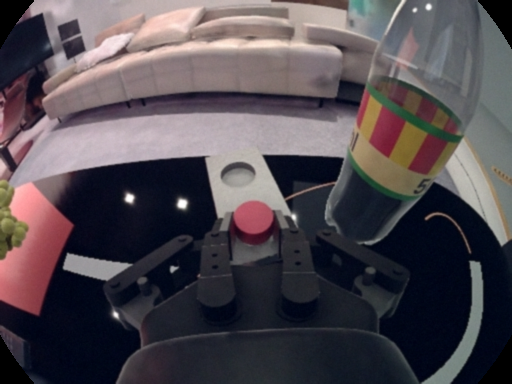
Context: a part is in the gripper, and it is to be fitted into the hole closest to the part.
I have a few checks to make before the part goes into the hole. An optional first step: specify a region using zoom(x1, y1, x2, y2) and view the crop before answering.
zoom(200, 190, 300, 290)
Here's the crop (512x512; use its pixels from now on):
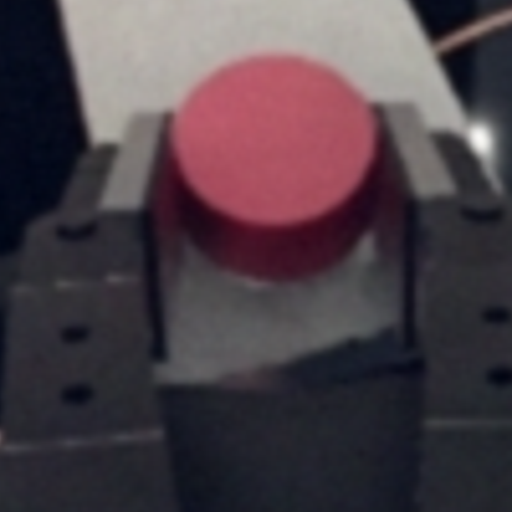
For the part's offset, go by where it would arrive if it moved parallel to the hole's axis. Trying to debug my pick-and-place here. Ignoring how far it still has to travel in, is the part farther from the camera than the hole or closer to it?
Closer
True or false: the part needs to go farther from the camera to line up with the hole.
True
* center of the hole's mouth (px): (292, 190)
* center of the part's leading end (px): (276, 190)
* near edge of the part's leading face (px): (280, 283)
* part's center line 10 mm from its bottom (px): (275, 156)
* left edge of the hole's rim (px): (181, 194)
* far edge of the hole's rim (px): (287, 98)
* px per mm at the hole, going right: 6.2
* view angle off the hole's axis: 29 degrees
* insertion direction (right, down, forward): [0.02, 0.63, 0.78]
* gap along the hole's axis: 10.9 mm
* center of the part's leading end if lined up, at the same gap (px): (291, 155)
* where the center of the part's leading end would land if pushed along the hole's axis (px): (278, 223)
